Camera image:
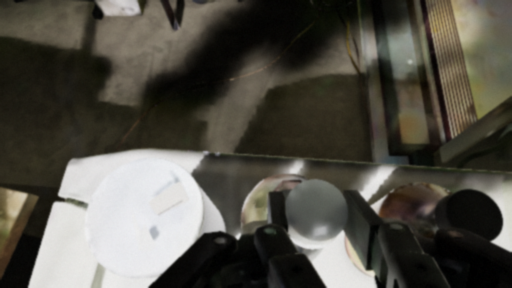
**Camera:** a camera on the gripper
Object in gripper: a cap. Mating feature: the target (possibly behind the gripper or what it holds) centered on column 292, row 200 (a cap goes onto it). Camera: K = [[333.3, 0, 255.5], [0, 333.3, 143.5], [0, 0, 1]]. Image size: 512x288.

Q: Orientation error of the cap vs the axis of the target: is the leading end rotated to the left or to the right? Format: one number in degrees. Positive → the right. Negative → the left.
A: -3

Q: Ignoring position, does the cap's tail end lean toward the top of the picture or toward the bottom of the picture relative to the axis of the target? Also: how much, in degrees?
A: Up, 4°

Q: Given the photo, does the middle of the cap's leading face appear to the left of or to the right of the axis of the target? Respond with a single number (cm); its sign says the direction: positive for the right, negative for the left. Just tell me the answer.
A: 0.83

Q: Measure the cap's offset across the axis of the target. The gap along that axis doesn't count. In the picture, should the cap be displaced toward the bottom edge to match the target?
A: No

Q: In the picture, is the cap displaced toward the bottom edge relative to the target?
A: Yes

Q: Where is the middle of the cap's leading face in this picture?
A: (310, 218)

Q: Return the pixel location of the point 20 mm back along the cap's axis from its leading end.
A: (317, 208)

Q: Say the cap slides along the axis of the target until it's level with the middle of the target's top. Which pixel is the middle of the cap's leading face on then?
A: (309, 220)
